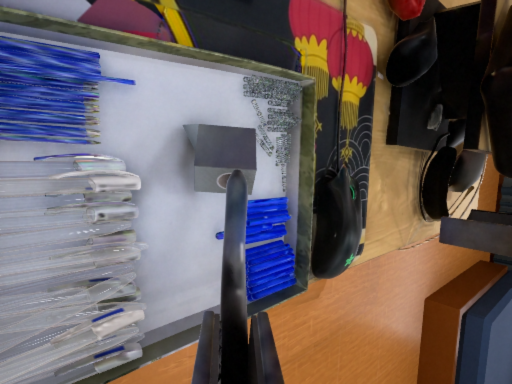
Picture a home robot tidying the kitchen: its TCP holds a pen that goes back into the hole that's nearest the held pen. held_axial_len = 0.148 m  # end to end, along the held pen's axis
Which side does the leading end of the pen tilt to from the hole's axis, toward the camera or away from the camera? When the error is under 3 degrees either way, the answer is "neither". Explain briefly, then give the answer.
Leading end at (237, 172)
50 mm back along its center line: (235, 239)
If it were straight, that would be at (235, 244)
The difference has a component of 4.6 px toward the camera
At about 0.9 px/mm, that's 4.6 / 0.9 = 5.1 mm
Its rear end leans asin(5.1 / 50) = 6° that way, so its leading end points away from the camera
=> Away
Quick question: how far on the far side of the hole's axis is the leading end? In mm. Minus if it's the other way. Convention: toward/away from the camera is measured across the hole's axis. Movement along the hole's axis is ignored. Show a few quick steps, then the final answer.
Leading end at (237, 172), hole at (229, 181)
Gap along the axis ≈ 9.4 mm
Pushed straight in, it lands at (237, 161)
Its miss has a component of 20.5 px toward the camera
Scale that way ≈ 0.97 px/mm
Offset = 20.5 / 0.97 = 21.1 mm
=> -21.1
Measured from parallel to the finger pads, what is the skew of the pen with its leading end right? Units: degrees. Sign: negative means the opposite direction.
0
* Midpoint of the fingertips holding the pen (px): (234, 337)
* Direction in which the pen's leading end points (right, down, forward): [-0.02, -0.74, 0.67]
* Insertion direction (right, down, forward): [-0.02, -0.81, 0.59]
